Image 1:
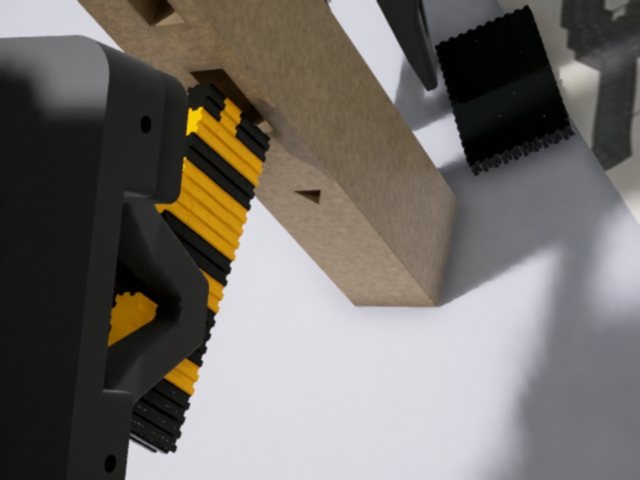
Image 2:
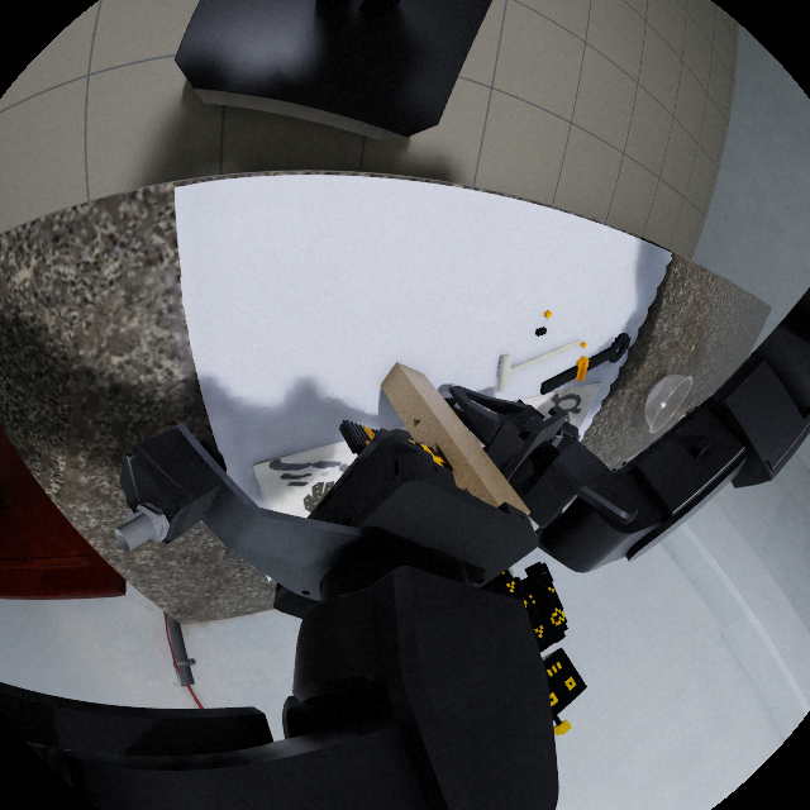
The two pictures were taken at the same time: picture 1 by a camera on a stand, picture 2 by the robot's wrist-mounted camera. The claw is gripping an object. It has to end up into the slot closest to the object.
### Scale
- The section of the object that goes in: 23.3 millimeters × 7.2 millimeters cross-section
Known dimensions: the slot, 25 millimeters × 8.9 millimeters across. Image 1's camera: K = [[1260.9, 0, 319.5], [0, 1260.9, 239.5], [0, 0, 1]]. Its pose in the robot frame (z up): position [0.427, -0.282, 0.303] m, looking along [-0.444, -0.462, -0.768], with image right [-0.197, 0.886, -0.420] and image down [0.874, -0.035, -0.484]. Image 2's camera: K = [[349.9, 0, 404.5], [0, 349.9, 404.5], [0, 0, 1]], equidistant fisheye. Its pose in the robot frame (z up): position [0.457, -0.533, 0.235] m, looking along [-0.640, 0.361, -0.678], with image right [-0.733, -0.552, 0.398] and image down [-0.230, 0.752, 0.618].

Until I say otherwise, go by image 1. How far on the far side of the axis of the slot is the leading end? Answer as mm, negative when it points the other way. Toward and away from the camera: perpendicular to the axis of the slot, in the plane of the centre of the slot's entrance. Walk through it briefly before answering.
Image 1: leading end at [230, 111], slot at [232, 102]
Image 2: leading end at [438, 461], slot at [441, 460]
Let g be the gap along the axis, d the offset away from image 1's camera, and s the offset to the right in image 1
s ≈ 0.2 mm
In image 1 it looks 2.2 mm out along the axis: 0.86 g + 0.51 d = 2.2
In image 2 it looks 0.7 mm across the axis (down is positive): -0.97 d + 0.26 s = 0.7
Solving: g = 3.0 mm, d = -0.7 mm
Answer: -0.7
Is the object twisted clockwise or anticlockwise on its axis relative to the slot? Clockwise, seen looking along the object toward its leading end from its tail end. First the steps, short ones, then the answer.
Across its leading end, its midline runs from [200, 83] to [259, 138]
Matched to the slot, that would run from [205, 83] to [254, 139]
So it's rolled about 7° anticlockwise
Answer: Anticlockwise
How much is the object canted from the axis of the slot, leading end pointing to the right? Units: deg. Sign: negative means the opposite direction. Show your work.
Leading end at [230, 111]
50 mm back along its center line: [164, 312]
If it were straight, that would be at [171, 310]
The difference has a component of 6.0 px to the left
At about 4.8 px/mm, that's 6.0 / 4.8 = 1.2 mm
Its tail end leans asin(1.2 / 50) = 1° that way, so its leading end points to the right
Answer: 1
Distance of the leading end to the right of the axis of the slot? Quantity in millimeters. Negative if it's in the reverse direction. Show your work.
Leading end at [230, 111], slot at [232, 102]
Gap along the axis ≈ 2.9 mm
Pushed straight in, it lands at [234, 101]
Its miss has a component of 0.8 px to the right
Scale that way ≈ 4.42 px/mm
Offset = 0.8 / 4.42 = 0.2 mm
Answer: 0.2
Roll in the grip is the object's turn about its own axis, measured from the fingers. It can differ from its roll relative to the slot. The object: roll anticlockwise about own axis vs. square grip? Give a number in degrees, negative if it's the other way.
10
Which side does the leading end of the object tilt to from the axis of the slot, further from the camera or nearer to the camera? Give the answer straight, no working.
Nearer
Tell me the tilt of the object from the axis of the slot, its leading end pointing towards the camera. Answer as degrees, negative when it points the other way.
2
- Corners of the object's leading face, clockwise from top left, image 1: [188, 85], [212, 81], [271, 137], [248, 139]
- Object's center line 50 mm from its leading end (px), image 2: [384, 446]
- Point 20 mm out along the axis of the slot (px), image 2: [421, 456]
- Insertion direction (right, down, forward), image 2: [0.72, 0.25, 0.65]
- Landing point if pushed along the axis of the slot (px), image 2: [441, 461]
